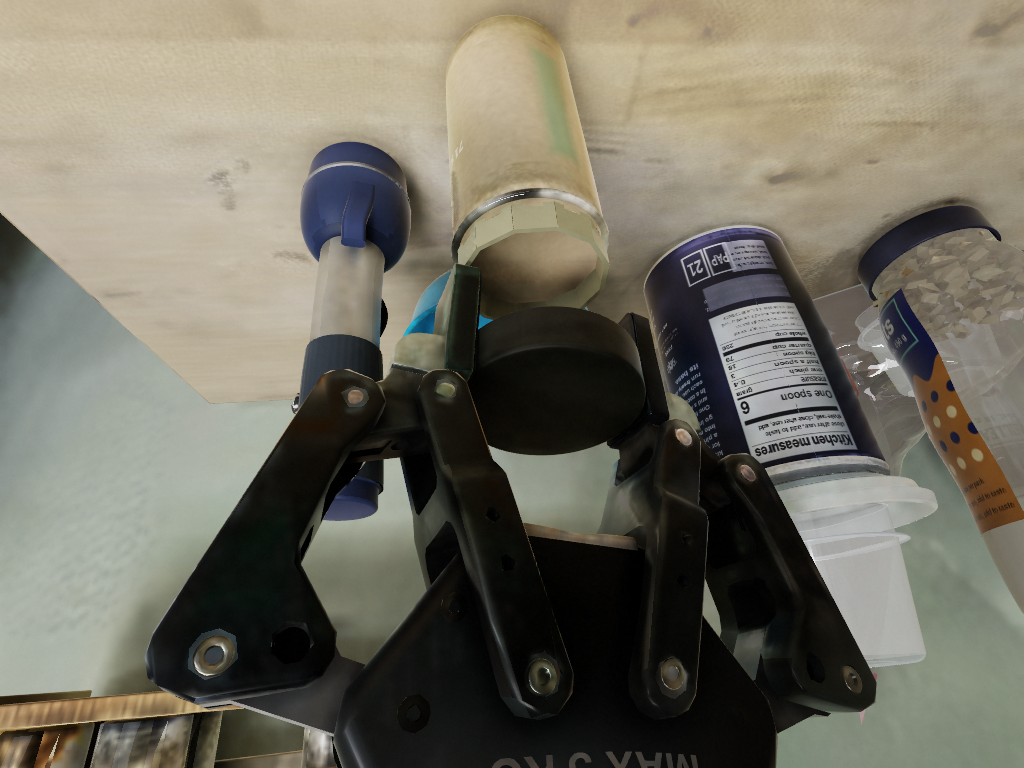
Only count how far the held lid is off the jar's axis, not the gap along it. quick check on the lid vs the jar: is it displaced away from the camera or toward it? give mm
away from the camera, 5.1 mm
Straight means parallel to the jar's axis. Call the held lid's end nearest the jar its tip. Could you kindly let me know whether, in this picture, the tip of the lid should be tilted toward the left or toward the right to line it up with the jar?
The tip should be tilted toward the left.
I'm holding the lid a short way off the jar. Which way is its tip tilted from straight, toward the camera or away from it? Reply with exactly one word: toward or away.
away
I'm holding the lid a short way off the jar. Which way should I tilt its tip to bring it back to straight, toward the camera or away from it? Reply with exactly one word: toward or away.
toward
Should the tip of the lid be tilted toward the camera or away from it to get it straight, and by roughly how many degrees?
Toward the camera, 10°
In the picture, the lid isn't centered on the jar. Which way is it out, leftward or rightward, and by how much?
Rightward, 0.7 mm
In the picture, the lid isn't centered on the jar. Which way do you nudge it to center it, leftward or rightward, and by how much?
Leftward, 0.7 mm
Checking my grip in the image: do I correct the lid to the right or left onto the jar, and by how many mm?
Left, 0.7 mm
